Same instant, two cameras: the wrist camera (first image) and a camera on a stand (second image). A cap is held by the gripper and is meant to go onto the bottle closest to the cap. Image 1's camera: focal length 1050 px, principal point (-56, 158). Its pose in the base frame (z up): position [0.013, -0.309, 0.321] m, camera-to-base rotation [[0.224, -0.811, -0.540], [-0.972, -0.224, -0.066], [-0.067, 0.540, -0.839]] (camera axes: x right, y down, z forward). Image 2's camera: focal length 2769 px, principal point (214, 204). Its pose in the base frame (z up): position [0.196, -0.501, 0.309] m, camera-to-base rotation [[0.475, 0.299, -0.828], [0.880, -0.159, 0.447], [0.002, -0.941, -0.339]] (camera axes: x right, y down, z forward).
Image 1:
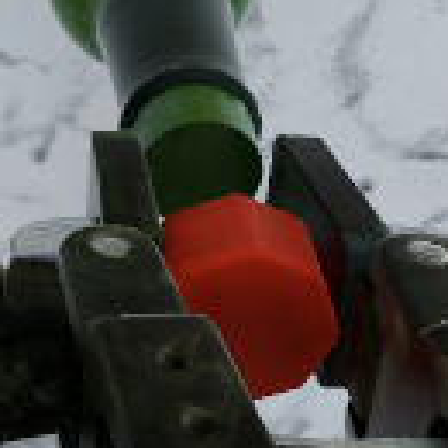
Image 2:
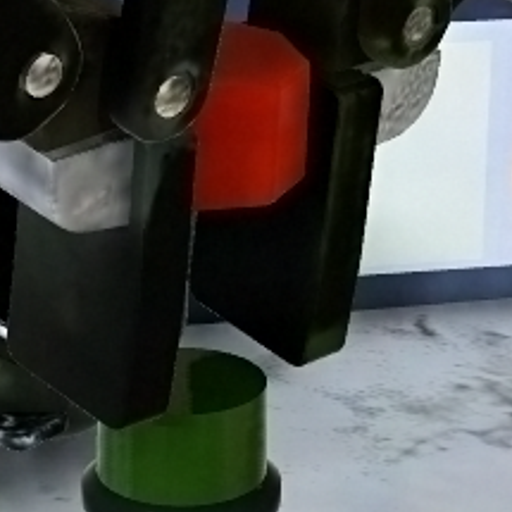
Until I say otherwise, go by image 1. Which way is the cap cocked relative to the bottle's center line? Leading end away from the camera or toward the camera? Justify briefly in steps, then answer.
If it were straight, the cap would be seen about 40° from end-on
It's seen about 34° from end-on
Its rear end leans 40 - 34 = 6° toward the camera, so its leading end points away from the camera
Final answer: Away
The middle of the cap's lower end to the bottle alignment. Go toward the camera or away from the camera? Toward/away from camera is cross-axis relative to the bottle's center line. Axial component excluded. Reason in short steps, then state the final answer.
Image 1: leading end at (225, 271), bottle at (199, 175)
Image 2: leading end at (196, 168), bottle at (182, 380)
Let g be the gap along the axis, d the offset away from image 1's camera, and s the offset to the right in image 1
s ≈ 0.3 mm
In image 1 it looks 13.6 mm out along the axis: 0.57 g + 0.82 d = 13.6
In image 2 it looks 24.3 mm out along the axis: 0.92 g + 0.2 d - 0.34 s = 24.3
Solving: g = 27.0 mm, d = -2.2 mm
Final answer: Away
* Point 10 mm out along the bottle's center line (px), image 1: (208, 211)
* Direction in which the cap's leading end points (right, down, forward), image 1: [0.07, -0.45, 0.89]
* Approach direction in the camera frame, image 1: [0.07, -0.54, 0.84]
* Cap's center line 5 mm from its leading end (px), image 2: (199, 128)
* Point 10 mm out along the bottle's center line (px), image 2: (182, 301)
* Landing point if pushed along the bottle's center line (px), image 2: (196, 384)
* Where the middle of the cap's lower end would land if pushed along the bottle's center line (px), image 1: (198, 164)
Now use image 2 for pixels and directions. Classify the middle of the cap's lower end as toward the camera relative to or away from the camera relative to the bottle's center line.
Toward
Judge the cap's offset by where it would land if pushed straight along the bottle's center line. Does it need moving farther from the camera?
Yes.
